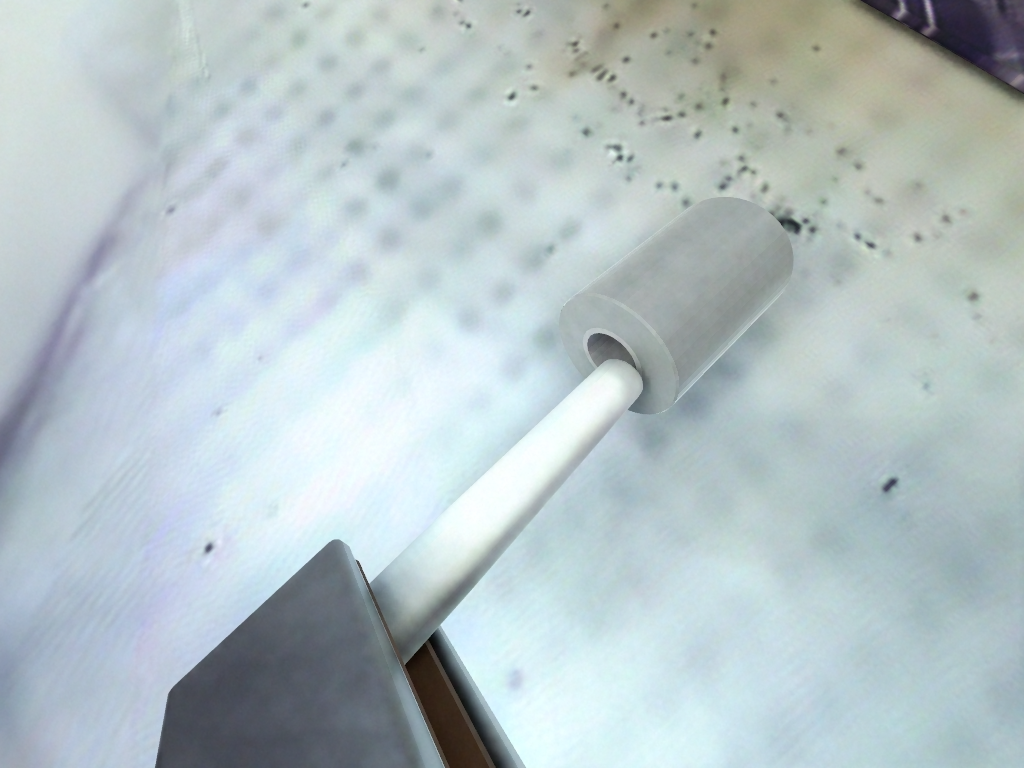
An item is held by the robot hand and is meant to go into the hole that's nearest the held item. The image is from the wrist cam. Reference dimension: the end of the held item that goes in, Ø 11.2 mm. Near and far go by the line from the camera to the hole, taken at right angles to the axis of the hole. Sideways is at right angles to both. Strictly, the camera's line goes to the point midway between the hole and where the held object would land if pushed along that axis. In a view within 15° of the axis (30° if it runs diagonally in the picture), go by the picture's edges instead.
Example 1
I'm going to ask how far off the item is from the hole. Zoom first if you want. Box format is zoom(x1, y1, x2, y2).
zoom(500, 290, 730, 520)
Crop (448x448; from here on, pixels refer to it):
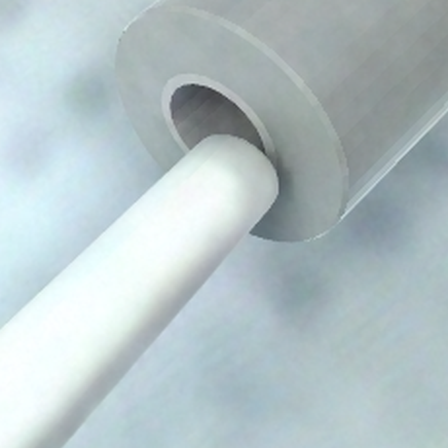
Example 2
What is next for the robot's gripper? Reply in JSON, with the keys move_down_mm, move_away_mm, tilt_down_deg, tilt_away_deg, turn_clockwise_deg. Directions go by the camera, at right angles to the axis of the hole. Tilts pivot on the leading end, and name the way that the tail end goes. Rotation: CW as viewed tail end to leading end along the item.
{"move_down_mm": -4.5, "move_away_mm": 2.2, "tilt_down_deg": -3, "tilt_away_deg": 0, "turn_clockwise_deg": 0}
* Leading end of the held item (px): x=244, y=163
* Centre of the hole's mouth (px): x=215, y=133
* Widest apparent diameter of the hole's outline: 121 px
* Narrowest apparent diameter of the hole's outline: 66 px
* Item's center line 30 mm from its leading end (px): x=54, y=363
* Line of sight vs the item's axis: 58°
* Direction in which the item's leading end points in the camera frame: [0.70, -0.64, 0.32]
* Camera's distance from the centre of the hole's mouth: 8.3 cm
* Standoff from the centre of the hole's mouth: 1 mm
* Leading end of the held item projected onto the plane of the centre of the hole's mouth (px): x=252, y=156
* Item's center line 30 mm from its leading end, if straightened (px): x=41, y=349
